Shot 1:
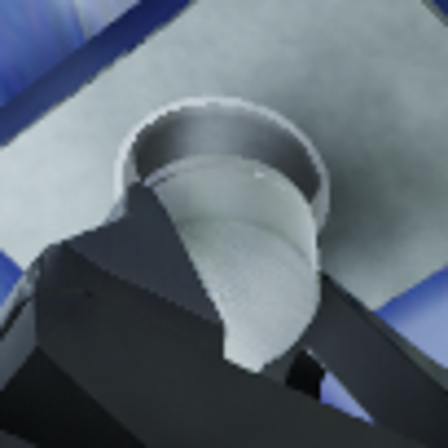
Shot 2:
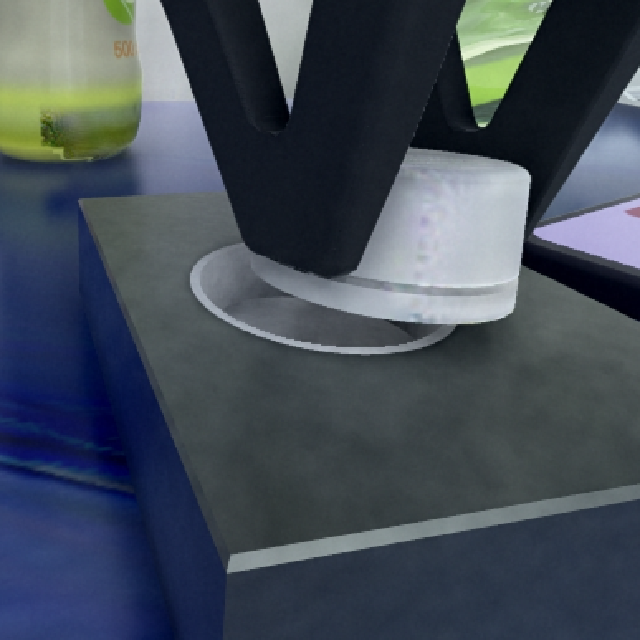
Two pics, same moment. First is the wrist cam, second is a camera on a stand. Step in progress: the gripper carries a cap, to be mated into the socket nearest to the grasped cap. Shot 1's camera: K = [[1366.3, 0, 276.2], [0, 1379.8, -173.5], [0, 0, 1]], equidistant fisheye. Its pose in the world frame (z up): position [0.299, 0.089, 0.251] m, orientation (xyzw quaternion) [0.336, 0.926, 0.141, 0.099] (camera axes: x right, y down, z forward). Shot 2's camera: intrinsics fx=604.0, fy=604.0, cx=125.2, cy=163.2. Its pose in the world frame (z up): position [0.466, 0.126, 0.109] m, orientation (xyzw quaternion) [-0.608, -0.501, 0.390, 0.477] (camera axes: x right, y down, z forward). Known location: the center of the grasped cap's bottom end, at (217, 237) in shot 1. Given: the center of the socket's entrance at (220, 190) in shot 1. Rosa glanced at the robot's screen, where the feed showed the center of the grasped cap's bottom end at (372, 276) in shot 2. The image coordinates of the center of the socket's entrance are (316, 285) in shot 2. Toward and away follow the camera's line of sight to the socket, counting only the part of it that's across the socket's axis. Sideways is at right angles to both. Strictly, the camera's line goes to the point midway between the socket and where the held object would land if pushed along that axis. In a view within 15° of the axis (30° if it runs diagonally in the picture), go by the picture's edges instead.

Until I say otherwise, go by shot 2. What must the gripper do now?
Swing the cap's tail end 7° towards the camera, pivoting on its leading end. Move the cap 6.8 mm left and 1.3 mm away from the camera. Then slide it straight in.
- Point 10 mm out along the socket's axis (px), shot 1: (212, 227)
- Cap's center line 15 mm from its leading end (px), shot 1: (216, 295)
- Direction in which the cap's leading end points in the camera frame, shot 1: [-0.03, -0.32, 0.95]
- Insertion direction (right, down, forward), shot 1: [0.09, -0.33, 0.94]
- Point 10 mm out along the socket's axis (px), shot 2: (322, 215)
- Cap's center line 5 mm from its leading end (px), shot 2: (377, 238)
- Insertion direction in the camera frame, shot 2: [0.00, 0.97, 0.24]
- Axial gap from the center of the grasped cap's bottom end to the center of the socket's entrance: 3.0 mm
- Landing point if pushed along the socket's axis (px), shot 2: (370, 297)
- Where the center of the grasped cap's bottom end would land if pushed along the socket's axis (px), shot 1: (219, 226)

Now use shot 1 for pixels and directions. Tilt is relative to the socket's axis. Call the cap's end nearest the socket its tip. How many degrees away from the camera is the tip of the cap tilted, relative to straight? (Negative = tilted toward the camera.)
2°
